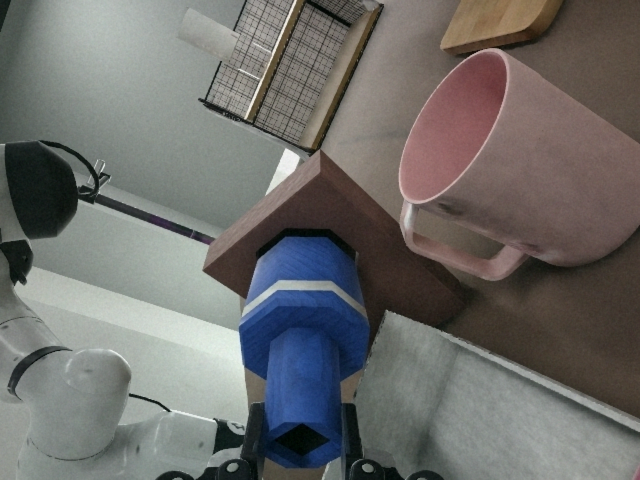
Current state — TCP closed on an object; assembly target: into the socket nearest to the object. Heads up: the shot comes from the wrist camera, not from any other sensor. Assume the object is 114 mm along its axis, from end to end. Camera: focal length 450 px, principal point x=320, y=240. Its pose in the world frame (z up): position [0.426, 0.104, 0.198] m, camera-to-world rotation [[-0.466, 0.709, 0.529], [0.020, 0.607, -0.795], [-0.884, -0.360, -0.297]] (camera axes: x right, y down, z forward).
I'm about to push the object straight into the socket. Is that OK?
No. Swing the object's rear end 5° to the far side, pivoting on its leading end. Shift the object 0.0033 m to the near side. Then push it straight in.

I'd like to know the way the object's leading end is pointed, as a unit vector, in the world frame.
[0.05, -1.00, -0.03]

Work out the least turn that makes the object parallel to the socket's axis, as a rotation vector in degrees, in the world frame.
[-2, 0, -4]

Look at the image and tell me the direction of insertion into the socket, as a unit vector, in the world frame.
[-0.03, -1.00, 0.00]

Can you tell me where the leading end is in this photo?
x=306, y=275

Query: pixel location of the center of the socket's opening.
x=307, y=268

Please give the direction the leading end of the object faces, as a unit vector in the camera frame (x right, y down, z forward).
[-0.01, -0.56, 0.83]

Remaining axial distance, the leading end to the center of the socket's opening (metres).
0.0034 m

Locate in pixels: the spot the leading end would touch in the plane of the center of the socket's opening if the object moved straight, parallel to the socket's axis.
x=306, y=272
